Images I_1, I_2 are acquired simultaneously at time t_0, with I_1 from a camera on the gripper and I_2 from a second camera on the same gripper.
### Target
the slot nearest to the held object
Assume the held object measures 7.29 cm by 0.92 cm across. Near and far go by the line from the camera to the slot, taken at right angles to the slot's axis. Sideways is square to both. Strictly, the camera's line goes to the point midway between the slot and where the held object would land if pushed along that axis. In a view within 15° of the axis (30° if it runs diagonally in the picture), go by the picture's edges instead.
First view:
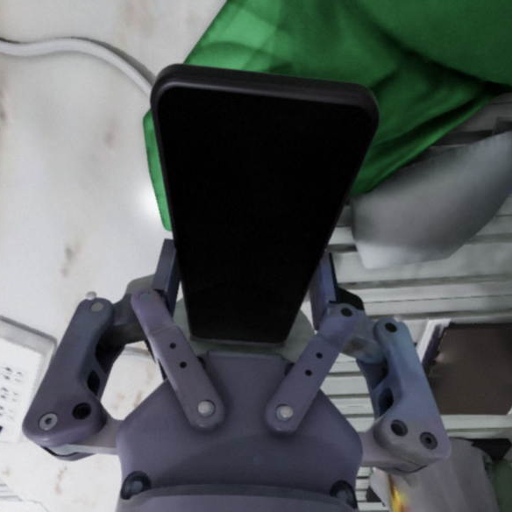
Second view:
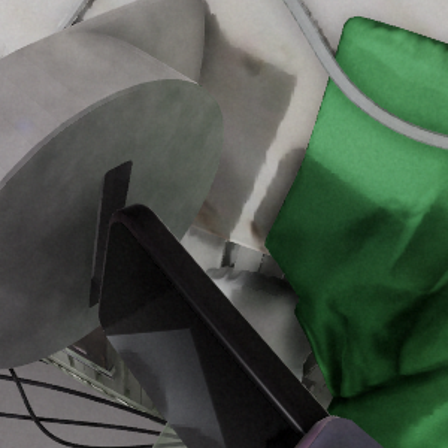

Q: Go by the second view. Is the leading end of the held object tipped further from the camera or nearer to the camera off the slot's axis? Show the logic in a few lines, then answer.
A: If it were straight, the held object would be seen about 68° from end-on
It's seen about 64° from end-on
Its back end leans 68 - 64 = 4° nearer to the camera, so its leading end points further from the camera
Answer: further
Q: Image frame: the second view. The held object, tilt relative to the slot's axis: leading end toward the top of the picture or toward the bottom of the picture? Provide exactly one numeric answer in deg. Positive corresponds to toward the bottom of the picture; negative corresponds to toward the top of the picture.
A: -9
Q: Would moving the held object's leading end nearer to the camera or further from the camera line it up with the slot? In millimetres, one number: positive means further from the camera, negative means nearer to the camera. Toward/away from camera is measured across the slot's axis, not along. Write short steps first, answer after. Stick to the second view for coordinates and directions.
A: The second view: leading end at (111, 267), slot at (106, 247)
The first view: leading end at (238, 337), slot at (238, 338)
Let g be the gap along the axis, d the offset away from the second view's camera, and s the offset downward in the second view
s ≈ 3.9 mm
In the second view it looks 5.9 mm out along the axis: 0.91 g + 0.42 d - 0.01 s = 5.9
In the first view it looks -0.1 mm across the axis (right is positive): 0.86 d + 0.51 s = -0.1
Solving: g = 7.6 mm, d = -2.4 mm
Answer: +2.4
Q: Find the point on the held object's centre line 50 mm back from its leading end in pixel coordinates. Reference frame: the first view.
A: (242, 301)
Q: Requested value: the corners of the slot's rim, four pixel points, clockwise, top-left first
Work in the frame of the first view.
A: (191, 328), (285, 335), (285, 347), (189, 341)
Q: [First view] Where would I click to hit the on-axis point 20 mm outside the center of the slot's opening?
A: (239, 322)
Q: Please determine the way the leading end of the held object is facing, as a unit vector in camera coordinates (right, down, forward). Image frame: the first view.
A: [-0.08, 0.44, 0.89]
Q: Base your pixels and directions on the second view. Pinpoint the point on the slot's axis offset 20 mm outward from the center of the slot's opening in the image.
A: (146, 284)
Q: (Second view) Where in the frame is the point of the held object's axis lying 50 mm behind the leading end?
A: (201, 386)
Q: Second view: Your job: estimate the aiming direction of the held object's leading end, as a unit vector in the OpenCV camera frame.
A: [-0.58, -0.65, 0.49]
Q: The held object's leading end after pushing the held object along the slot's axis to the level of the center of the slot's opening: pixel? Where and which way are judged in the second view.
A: (96, 252)
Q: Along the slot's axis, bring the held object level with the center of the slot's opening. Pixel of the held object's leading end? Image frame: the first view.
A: (237, 342)
